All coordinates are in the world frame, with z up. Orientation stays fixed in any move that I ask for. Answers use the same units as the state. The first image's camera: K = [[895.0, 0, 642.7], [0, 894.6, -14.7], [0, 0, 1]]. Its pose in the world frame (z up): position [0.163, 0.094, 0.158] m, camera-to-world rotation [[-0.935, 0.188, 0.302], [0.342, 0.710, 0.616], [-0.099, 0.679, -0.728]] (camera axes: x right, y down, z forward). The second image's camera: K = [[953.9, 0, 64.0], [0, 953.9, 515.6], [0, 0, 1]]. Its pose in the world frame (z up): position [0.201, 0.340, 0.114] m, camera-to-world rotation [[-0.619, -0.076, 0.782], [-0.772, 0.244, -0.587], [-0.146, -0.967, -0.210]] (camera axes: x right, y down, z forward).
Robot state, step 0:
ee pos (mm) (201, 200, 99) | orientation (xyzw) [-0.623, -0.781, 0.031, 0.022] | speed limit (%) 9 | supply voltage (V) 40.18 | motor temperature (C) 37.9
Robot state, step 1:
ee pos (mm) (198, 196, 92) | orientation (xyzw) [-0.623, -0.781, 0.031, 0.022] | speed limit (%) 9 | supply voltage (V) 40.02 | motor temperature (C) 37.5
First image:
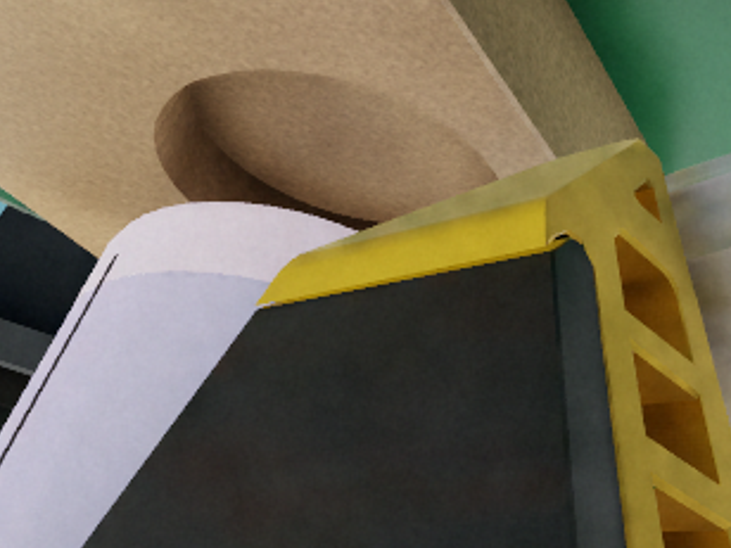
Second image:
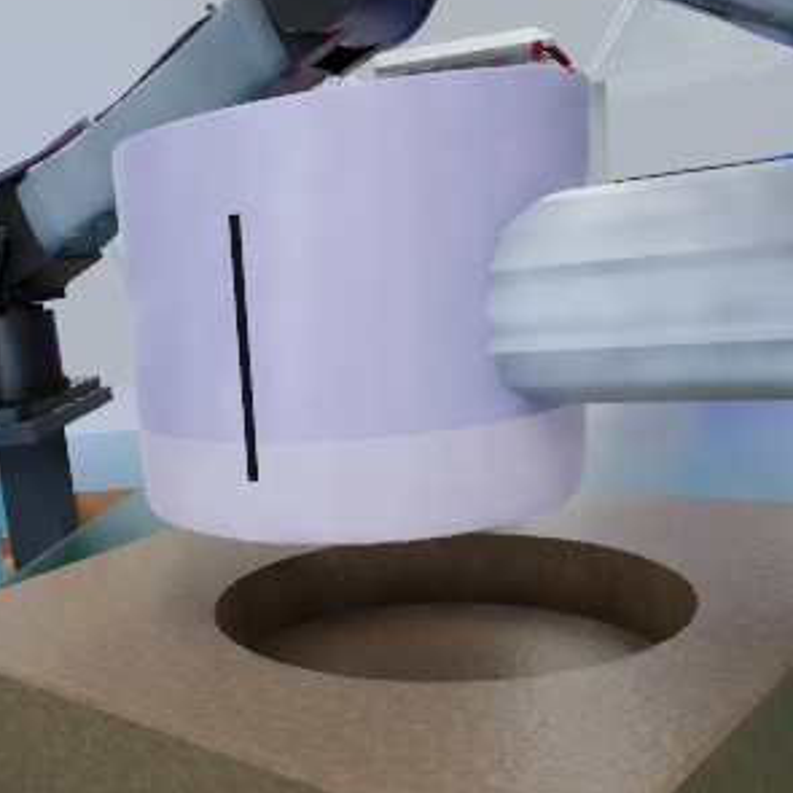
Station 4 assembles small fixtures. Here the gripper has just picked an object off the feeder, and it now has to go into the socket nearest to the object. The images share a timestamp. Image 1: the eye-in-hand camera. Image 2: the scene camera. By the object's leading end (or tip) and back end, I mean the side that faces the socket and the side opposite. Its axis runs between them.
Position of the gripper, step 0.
(201, 200, 99)
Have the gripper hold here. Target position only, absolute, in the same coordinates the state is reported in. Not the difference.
(198, 196, 92)
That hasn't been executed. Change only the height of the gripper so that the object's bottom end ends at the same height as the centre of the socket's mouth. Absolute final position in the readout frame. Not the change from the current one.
(198, 196, 74)
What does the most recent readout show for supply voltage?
40.02 V
